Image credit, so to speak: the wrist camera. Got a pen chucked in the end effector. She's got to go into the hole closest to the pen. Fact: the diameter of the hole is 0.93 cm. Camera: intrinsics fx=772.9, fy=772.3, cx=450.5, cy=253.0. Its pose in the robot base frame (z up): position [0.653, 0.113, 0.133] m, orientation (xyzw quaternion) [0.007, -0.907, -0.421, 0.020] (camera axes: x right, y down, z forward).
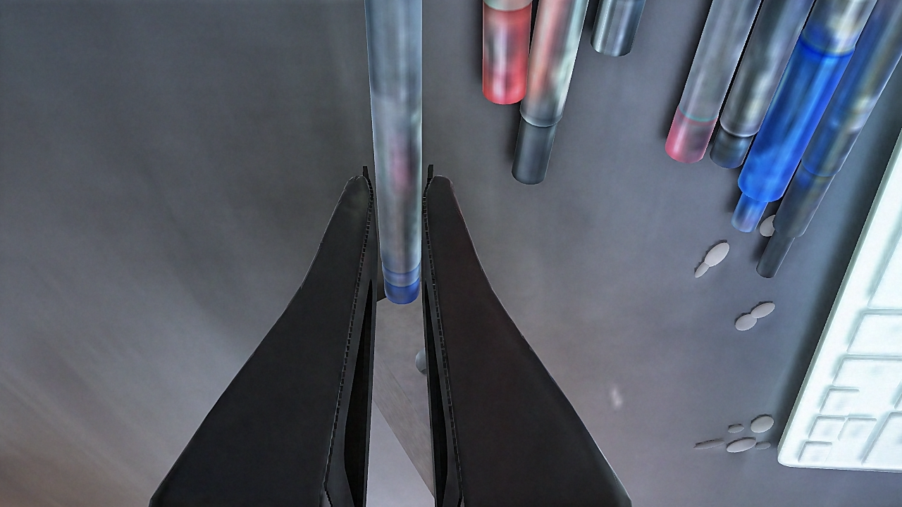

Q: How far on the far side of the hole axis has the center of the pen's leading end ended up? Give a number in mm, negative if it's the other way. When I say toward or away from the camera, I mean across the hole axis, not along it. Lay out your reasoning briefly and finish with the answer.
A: Leading end at [402, 291], hole at [433, 361]
Gap along the axis ≈ 35.2 mm
Pushed straight in, it lands at [404, 376]
Its miss has a component of 15.2 px towards the camera
Scale that way ≈ 3.38 px/mm
Offset = 15.2 / 3.38 = 4.5 mm
Answer: -4.5
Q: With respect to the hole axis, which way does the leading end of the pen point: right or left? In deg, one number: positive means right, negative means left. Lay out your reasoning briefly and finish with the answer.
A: Leading end at [402, 291]
50 mm back along its center line: [396, 112]
If it were straight, that would be at [396, 111]
The difference has a component of 0.2 px left
At about 5.97 px/mm, that's 0.2 / 5.97 = 0.0 mm
Its rear end leans asin(0.0 / 50) = 0° that way
Answer: 0
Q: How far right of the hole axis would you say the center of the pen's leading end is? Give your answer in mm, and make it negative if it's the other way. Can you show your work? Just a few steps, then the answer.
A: Leading end at [402, 291], hole at [433, 361]
Gap along the axis ≈ 35.2 mm
Pushed straight in, it lands at [404, 376]
Its miss has a component of 28.5 px left
Scale that way ≈ 3.94 px/mm
Offset = 28.5 / 3.94 = 7.2 mm
Answer: -7.2
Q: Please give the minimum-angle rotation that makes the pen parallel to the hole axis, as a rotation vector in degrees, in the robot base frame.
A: [0, 0, 0]
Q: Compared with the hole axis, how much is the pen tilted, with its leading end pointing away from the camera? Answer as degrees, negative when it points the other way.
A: 0
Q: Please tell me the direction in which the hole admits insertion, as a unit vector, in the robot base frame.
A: [0.00, 1.00, 0.00]
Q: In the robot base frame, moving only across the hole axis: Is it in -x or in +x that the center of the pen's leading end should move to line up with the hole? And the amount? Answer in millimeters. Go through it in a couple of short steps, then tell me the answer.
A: Move right ≈ 7.2 mm, along [-1.00, 0.00, 0.00]
Move away from the camera ≈ 4.5 mm, along [0.00, 0.00, -1.00]
x: 7.2 × -1.0 + 4.5 × 0.0 = -7.2 mm
Answer: 7.2 mm -x
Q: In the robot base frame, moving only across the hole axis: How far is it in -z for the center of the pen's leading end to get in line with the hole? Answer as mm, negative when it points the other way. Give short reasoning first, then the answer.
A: Move right ≈ 7.2 mm, along [-1.00, 0.00, 0.00]
Move away from the camera ≈ 4.5 mm, along [0.00, 0.00, -1.00]
z: 7.2 × 0.0 + 4.5 × -1.0 = -4.5 mm
Answer: 4.5
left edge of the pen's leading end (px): [384, 291]
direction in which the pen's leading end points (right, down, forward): [-0.03, 0.64, 0.77]
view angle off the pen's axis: 37°
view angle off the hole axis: 32°
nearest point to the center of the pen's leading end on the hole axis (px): [435, 275]
